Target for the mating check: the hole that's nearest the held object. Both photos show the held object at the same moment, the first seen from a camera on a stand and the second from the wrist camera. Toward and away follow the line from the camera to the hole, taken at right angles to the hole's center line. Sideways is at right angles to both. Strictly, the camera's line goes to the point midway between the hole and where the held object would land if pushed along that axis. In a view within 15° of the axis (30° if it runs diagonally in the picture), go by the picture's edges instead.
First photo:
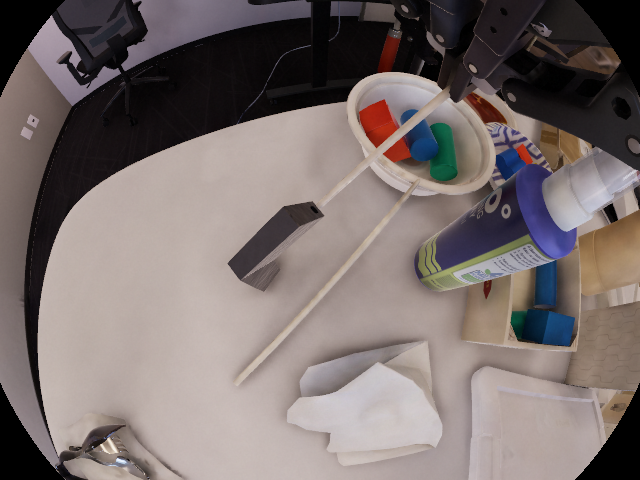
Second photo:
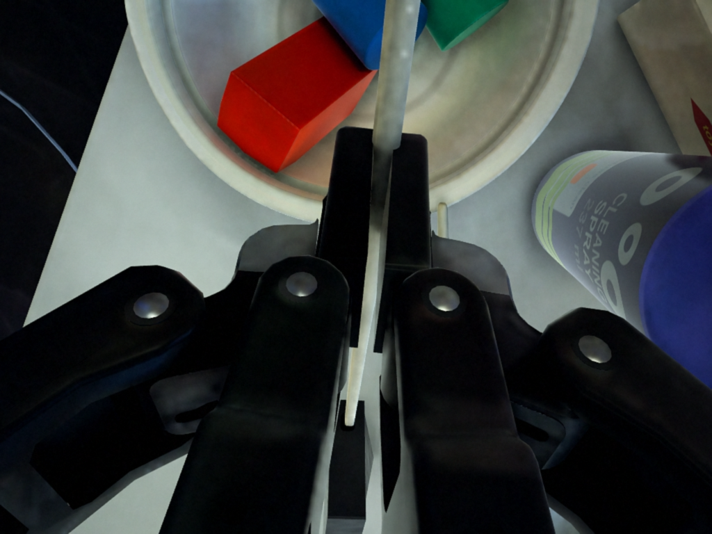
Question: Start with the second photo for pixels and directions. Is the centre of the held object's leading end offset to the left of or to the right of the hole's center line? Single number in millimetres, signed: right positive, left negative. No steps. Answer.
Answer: 0
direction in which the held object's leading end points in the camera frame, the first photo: [-0.69, 0.59, 0.42]
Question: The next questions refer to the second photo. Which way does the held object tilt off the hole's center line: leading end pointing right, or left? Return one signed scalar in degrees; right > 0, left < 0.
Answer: +1
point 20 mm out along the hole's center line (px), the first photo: (339, 187)
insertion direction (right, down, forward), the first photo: [-0.72, 0.59, 0.36]
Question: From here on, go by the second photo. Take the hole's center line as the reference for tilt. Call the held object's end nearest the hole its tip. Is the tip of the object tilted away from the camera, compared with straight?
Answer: Yes
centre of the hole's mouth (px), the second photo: (347, 421)
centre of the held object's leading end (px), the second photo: (349, 418)
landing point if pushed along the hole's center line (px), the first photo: (314, 210)
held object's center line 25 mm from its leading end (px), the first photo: (349, 177)
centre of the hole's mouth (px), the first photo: (314, 209)
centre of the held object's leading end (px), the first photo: (318, 206)
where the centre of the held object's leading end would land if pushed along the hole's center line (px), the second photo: (348, 423)
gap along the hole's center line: 3 mm
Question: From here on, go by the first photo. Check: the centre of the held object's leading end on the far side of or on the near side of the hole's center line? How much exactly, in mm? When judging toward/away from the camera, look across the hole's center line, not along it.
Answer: 0 mm
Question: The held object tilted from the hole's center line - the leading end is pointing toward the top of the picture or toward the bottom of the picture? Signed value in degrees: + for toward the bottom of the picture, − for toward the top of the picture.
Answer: +2
